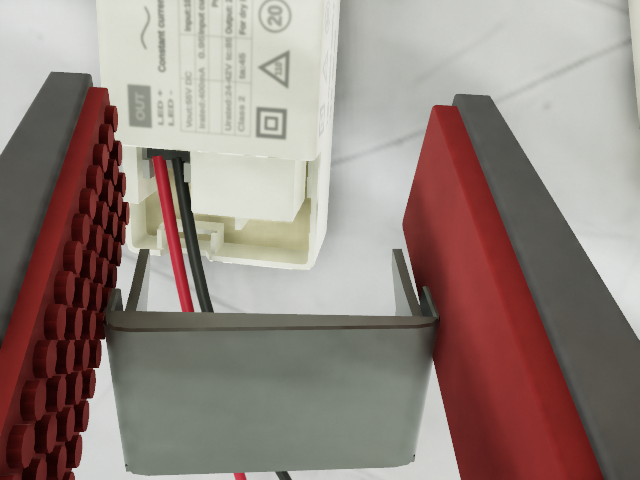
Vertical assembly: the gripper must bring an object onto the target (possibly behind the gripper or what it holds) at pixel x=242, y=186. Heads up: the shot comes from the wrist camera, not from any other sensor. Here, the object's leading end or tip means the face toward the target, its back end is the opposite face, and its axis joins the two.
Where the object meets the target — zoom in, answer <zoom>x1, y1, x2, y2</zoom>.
<zoom>170, 90, 560, 480</zoom>
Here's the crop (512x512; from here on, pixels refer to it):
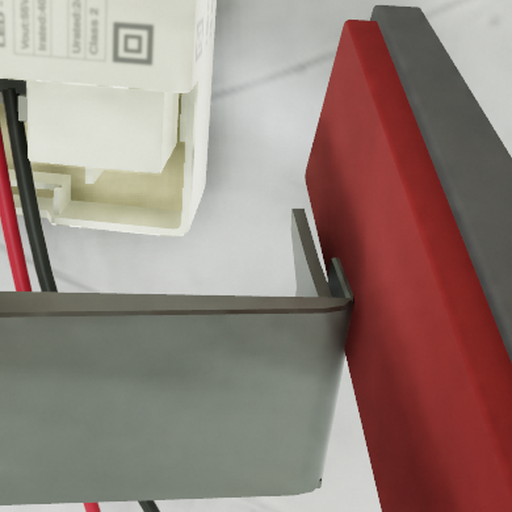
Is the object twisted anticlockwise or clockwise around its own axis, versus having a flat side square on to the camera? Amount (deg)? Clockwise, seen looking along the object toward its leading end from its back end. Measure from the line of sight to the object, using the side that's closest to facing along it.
3° clockwise
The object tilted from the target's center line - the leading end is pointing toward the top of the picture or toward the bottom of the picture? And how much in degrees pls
12° up
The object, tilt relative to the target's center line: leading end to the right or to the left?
left
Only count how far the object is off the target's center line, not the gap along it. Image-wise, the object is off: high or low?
Low
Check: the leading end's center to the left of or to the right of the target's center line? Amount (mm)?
11.9 mm right
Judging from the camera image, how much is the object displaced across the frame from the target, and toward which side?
11.9 mm toward the right
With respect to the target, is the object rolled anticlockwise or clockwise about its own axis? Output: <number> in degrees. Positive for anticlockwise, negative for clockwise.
-1
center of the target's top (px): (94,126)
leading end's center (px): (134,291)
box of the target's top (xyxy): [25, 76, 165, 174]
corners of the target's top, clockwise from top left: (25,76), (165,86), (163,174), (28,163)
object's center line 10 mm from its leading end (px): (136,353)
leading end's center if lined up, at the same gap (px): (24,201)
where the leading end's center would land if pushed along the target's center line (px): (177,196)
